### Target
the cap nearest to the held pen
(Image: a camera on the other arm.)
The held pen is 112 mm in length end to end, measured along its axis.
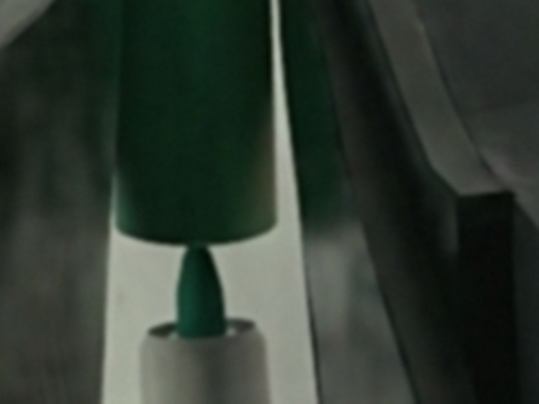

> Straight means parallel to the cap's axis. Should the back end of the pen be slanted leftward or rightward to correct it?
It should be slanted leftward.

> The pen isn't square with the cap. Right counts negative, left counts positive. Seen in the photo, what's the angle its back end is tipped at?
-2.5°

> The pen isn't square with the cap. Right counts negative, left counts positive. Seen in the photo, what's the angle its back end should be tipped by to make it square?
2.5°

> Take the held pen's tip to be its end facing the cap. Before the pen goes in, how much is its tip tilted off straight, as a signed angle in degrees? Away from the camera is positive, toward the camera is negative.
+2.1°

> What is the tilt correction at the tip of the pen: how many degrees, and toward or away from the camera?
2.1° toward the camera
